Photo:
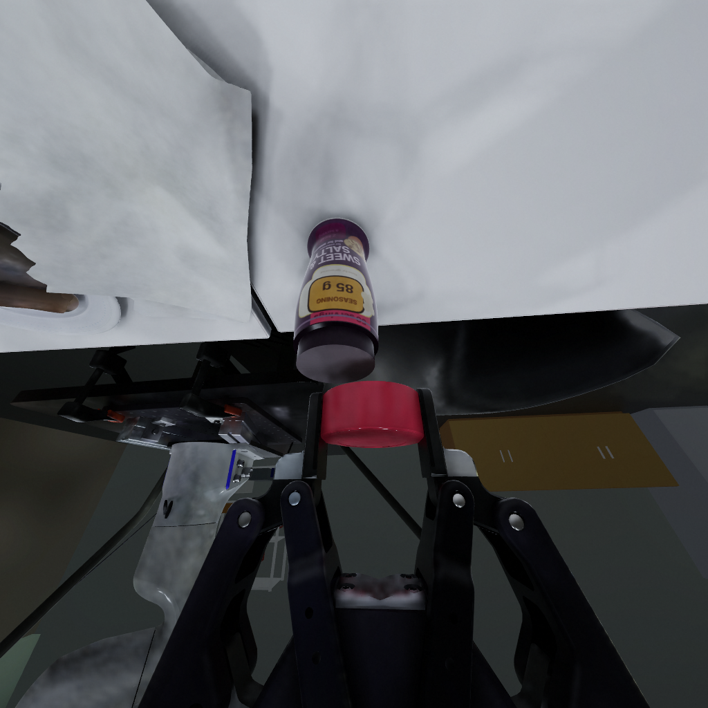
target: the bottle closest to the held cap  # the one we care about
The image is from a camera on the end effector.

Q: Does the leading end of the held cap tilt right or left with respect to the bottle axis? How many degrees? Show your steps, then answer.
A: Leading end at [370, 399]
20 mm back along its center line: [371, 439]
If it were straight, that would be at [373, 439]
The difference has a component of 1.3 px left
At about 2.09 px/mm, that's 1.3 / 2.09 = 0.6 mm
Its tail end leans asin(0.6 / 20) = 2° that way, so its leading end points right
Final answer: 2 degrees right
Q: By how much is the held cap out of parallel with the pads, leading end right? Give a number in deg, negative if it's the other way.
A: 1
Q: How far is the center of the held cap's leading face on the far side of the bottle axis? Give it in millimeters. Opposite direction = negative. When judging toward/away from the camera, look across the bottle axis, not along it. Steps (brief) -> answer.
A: Leading end at [370, 399], bottle at [336, 366]
Gap along the axis ≈ 16.5 mm
Pushed straight on, it lands at [368, 371]
Its miss has a component of 5.5 px farther from the camera
Scale that way ≈ 0.87 px/mm
Offset = 5.5 / 0.87 = 6.3 mm
Final answer: 6.3
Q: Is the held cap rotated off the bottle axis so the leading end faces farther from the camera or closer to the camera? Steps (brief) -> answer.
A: Leading end at [370, 399]
20 mm back along its center line: [371, 439]
If it were straight, that would be at [373, 439]
The difference has a component of 0.3 px farther from the camera
At about 0.47 px/mm, that's 0.3 / 0.47 = 0.6 mm
Its tail end leans asin(0.6 / 20) = 2° that way, so its leading end points closer to the camera
Final answer: Closer
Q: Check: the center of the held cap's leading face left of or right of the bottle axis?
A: Right
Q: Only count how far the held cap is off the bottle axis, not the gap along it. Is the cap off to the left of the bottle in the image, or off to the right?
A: It's off to the right.
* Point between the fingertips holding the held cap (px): [369, 392]
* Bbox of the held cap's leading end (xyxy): [322, 380, 418, 412]
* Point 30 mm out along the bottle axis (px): [334, 423]
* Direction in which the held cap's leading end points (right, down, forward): [0.01, -0.86, 0.51]
